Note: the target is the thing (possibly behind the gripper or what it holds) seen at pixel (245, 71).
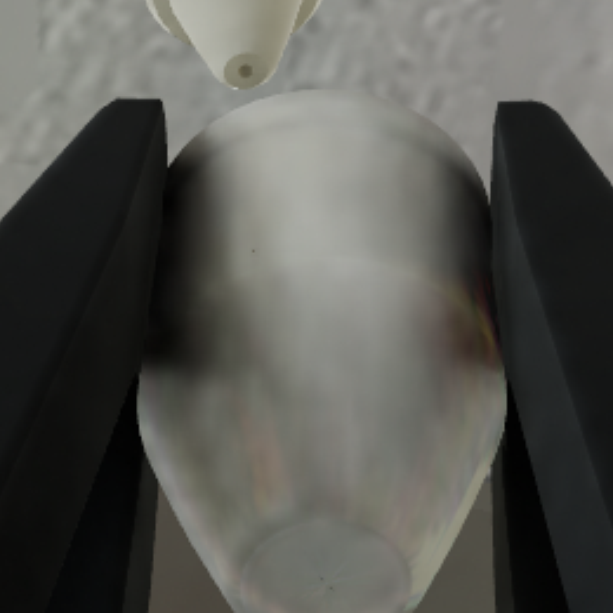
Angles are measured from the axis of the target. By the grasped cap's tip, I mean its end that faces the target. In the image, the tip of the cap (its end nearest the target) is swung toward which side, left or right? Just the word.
right
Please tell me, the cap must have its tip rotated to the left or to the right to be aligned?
To the left.
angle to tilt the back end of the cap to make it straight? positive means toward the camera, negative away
-4°
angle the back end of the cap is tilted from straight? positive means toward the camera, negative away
+4°
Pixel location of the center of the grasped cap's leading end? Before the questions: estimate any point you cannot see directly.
(320, 231)
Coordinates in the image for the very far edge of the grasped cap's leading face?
(329, 367)
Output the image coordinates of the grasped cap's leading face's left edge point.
(149, 242)
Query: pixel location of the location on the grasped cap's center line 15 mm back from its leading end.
(323, 418)
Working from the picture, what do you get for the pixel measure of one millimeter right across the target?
15.9
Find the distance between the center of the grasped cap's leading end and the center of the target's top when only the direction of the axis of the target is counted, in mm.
15
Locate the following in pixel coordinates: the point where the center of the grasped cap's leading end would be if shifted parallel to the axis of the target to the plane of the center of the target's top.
(305, 67)
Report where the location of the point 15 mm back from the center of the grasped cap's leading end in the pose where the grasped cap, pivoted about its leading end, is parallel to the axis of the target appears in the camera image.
(340, 434)
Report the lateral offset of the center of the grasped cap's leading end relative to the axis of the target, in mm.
4
